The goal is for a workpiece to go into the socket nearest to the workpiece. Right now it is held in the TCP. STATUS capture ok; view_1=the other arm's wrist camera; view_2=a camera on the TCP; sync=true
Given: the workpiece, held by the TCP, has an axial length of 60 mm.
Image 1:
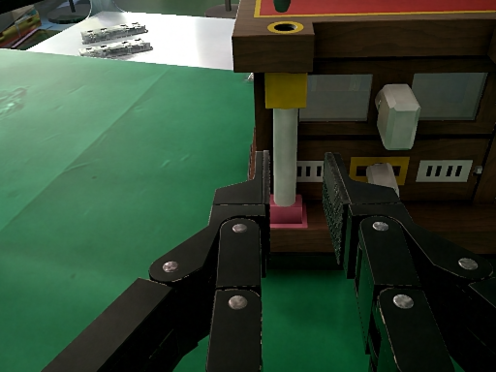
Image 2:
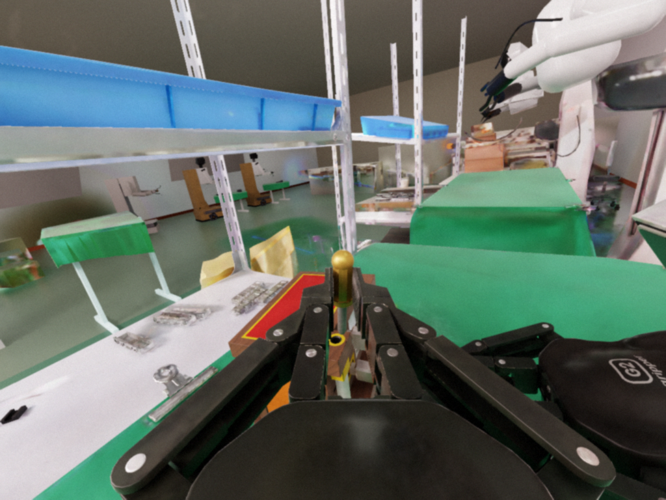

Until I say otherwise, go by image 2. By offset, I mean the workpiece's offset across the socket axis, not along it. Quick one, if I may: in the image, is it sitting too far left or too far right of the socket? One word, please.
right

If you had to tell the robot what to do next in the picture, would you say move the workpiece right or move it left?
I'd say move it left.

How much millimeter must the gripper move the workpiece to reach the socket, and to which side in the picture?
4.7 mm to the left

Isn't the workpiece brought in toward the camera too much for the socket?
Yes

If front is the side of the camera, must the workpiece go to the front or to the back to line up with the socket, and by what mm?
To the back, 3.6 mm.

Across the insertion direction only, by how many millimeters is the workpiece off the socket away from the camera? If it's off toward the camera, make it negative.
-3.6 mm

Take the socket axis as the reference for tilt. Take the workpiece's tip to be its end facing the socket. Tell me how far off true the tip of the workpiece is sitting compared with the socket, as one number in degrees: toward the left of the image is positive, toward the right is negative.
7°
